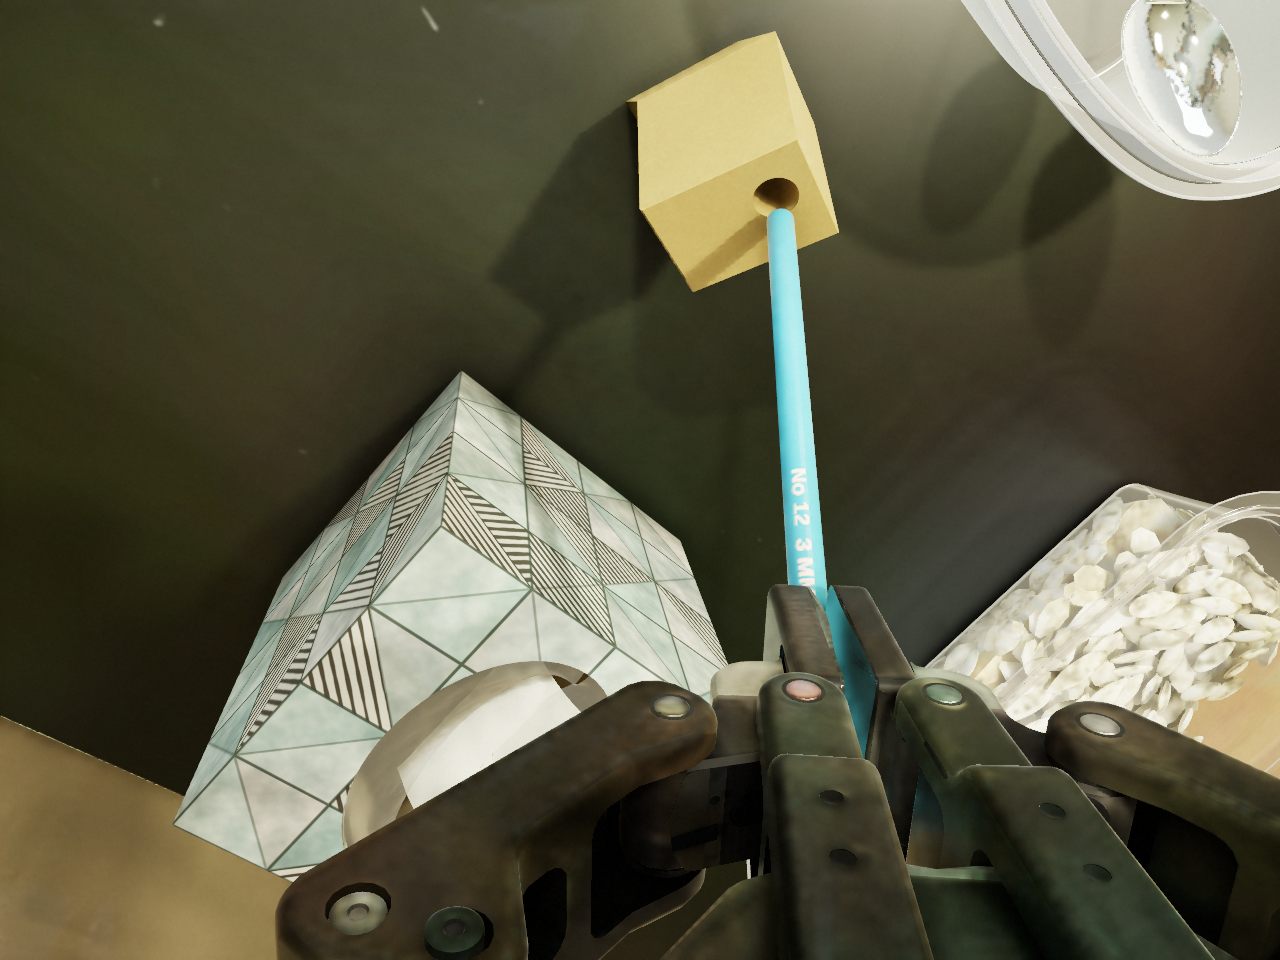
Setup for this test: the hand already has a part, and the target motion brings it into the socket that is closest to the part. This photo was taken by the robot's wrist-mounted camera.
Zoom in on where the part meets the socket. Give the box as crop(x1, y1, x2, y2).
crop(710, 160, 860, 310)
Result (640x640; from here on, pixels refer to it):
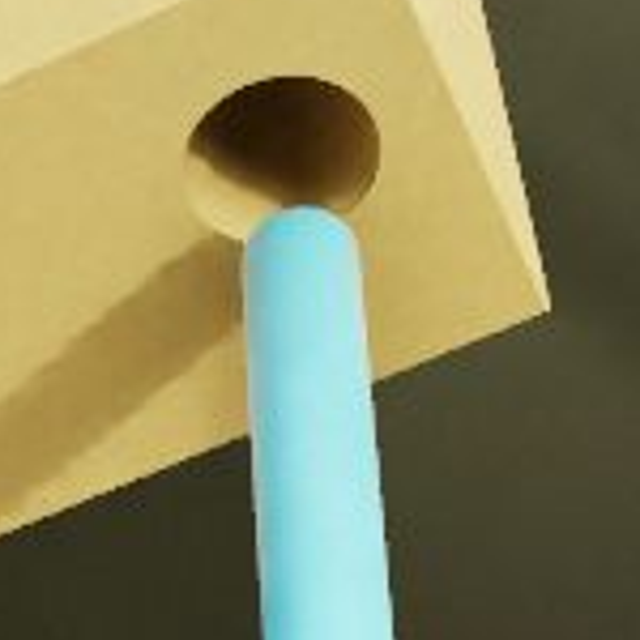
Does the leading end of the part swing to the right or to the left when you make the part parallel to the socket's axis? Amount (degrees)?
Left, 3.3°
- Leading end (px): (298, 248)
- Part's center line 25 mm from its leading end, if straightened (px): (343, 513)
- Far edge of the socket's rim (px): (294, 241)
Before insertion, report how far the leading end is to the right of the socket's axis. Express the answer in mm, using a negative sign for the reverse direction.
0.2
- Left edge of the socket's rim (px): (182, 183)
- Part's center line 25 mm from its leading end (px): (318, 512)
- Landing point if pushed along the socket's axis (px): (293, 215)
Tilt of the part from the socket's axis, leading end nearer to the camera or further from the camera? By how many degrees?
Further, 1.0°
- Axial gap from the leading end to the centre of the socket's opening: 3.3 mm
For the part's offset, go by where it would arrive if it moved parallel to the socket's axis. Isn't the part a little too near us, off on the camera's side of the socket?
No
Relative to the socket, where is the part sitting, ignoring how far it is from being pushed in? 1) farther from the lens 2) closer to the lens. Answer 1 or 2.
1
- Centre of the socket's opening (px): (280, 161)
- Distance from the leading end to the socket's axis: 4.2 mm
